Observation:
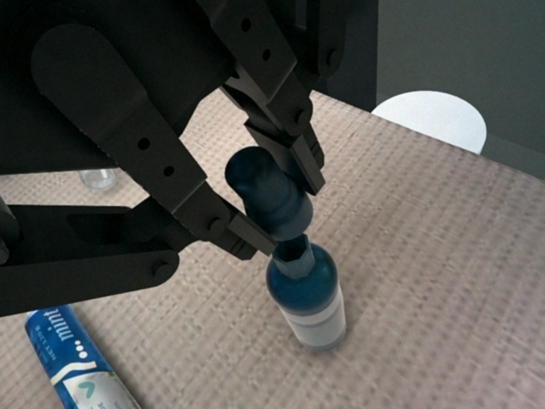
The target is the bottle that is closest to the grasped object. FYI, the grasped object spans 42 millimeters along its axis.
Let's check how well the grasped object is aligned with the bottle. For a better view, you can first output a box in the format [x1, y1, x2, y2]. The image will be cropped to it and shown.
[140, 80, 350, 290]
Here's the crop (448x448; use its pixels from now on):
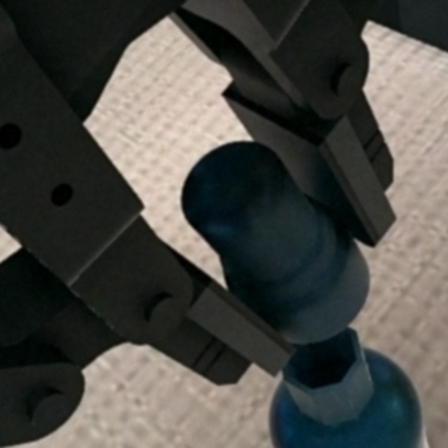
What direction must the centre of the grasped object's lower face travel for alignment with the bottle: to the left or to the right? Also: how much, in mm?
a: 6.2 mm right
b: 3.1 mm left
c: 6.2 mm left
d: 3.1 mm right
b
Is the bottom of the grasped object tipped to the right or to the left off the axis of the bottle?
right
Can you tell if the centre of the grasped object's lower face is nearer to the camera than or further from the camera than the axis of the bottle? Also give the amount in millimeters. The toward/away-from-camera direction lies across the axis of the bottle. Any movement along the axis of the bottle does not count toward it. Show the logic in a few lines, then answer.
Bottom at (311, 288), bottle at (320, 355)
Gap along the axis ≈ 17.7 mm
Pushed straight on, it lands at (326, 330)
Its miss has a component of 20.4 px further from the camera
Scale that way ≈ 4.01 px/mm
Offset = 20.4 / 4.01 = 5.1 mm
=> further, 5.1 mm
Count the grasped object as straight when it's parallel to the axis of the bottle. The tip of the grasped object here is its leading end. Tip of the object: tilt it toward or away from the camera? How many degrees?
Toward, 6°
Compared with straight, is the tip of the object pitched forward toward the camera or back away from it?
The tip is pitched back away from the camera.
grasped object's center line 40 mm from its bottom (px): (227, 194)
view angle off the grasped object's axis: 30°
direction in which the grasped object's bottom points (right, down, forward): [0.36, 0.39, 0.84]
